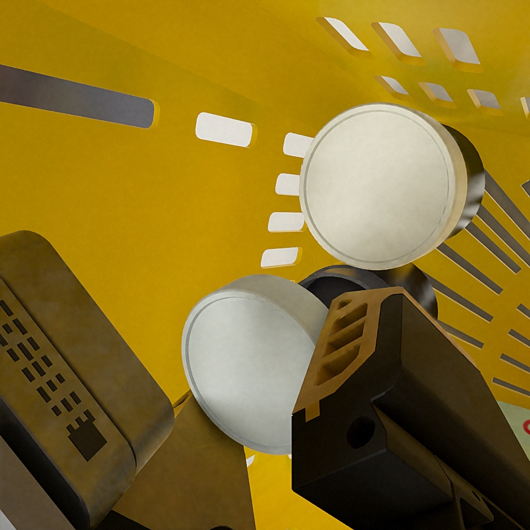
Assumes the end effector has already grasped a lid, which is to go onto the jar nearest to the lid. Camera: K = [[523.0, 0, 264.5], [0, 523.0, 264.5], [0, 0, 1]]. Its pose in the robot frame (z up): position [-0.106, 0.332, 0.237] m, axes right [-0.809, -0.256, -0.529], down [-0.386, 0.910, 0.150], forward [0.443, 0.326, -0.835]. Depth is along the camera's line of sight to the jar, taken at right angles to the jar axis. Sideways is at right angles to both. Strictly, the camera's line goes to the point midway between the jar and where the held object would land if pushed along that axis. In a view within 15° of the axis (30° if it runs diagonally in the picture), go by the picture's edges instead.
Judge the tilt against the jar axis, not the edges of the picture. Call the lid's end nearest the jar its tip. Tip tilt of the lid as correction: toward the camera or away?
As correction, the tip should be tilted 5° away from the camera.
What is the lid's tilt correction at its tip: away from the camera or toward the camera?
The tip needs 5° away from the camera.
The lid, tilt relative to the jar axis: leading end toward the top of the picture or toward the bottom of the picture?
up
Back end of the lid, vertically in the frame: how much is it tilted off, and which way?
6°, down
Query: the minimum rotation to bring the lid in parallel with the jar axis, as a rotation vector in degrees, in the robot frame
[7, 2, 0]
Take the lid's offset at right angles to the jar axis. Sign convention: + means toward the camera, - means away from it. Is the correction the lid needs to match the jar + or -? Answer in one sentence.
The correction is +.
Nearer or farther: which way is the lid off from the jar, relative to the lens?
Farther
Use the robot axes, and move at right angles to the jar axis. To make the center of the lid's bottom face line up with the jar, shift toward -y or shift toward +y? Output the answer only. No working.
+y
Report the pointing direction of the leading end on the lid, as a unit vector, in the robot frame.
[0.04, -0.12, -0.99]
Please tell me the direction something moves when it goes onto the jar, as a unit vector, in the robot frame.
[0.00, 0.00, -1.00]
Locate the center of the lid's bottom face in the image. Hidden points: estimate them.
(275, 354)
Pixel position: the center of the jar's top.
(334, 336)
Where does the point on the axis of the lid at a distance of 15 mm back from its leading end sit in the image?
(249, 375)
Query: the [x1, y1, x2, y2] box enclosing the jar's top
[277, 273, 397, 399]
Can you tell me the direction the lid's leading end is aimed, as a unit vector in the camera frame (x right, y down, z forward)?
[0.53, -0.28, 0.80]
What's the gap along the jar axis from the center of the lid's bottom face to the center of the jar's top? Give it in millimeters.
33.8 mm
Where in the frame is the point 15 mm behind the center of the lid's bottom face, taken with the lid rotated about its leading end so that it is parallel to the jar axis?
(249, 369)
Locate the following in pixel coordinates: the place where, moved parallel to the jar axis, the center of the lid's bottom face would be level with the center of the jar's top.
(321, 328)
